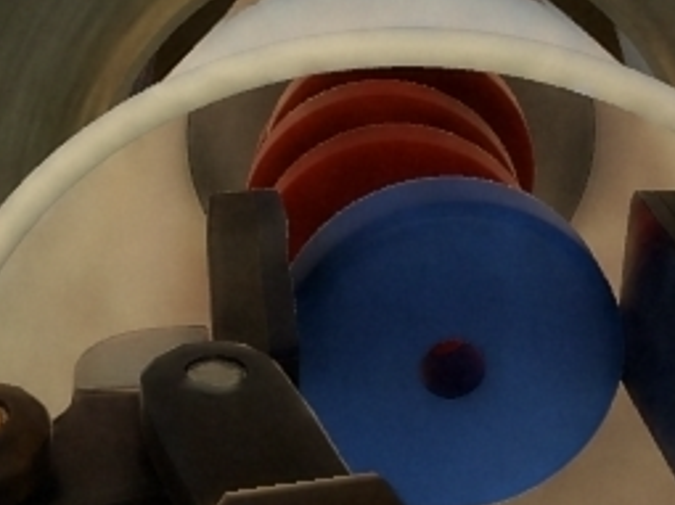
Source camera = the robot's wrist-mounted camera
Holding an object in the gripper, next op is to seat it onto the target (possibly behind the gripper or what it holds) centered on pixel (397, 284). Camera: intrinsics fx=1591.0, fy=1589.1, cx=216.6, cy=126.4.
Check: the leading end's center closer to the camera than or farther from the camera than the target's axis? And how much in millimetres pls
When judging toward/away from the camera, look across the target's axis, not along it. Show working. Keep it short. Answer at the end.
Leading end at (437, 325), target at (397, 284)
Gap along the axis ≈ 22.1 mm
Pushed straight on, it lands at (429, 246)
Its miss has a component of 35.5 px closer to the camera
Scale that way ≈ 7.37 px/mm
Offset = 35.5 / 7.37 = 4.8 mm
Answer: 4.8 mm closer
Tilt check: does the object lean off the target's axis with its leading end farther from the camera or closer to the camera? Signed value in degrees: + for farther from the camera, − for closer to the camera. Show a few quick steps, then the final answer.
Leading end at (437, 325)
10 mm back along its center line: (452, 370)
If it were straight, that would be at (442, 367)
The difference has a component of 3.7 px farther from the camera
At about 8.55 px/mm, that's 3.7 / 8.55 = 0.4 mm
Its tail end leans asin(0.4 / 10) = 2° that way, so its leading end points closer to the camera
Answer: -2
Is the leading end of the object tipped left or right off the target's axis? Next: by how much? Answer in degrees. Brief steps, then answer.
Leading end at (437, 325)
10 mm back along its center line: (452, 370)
If it were straight, that would be at (442, 367)
The difference has a component of 10.0 px right
At about 9.62 px/mm, that's 10.0 / 9.62 = 1.0 mm
Its tail end leans asin(1.0 / 10) = 6° that way, so its leading end points left
Answer: 6° left
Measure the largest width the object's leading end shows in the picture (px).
335
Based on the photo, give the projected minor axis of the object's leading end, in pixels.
293
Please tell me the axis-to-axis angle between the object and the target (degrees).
6
